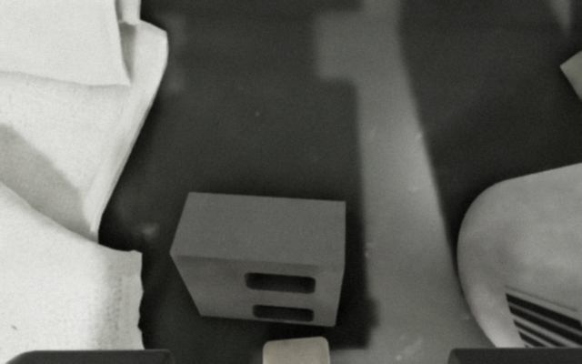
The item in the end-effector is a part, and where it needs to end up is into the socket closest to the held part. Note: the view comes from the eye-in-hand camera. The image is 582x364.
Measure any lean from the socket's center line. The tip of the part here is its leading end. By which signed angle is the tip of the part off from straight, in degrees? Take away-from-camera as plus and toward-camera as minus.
+9°
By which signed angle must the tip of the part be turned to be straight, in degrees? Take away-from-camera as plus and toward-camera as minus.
-9°
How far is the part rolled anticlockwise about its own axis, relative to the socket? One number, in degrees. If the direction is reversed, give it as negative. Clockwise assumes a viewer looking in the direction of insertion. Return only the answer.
5
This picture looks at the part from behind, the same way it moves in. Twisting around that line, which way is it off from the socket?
Counterclockwise.
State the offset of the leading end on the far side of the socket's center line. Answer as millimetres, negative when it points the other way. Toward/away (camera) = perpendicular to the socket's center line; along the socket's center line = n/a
-3.3
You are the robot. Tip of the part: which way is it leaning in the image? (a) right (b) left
b
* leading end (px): [296, 343]
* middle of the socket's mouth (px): [283, 313]
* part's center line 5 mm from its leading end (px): [296, 356]
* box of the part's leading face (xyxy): [263, 333, 327, 353]
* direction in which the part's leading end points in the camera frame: [-0.05, -0.67, 0.74]
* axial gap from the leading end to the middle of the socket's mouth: 13.1 mm
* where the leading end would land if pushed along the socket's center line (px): [298, 312]
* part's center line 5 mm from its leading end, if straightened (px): [295, 356]
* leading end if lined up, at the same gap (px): [279, 344]
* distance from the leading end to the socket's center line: 7.4 mm
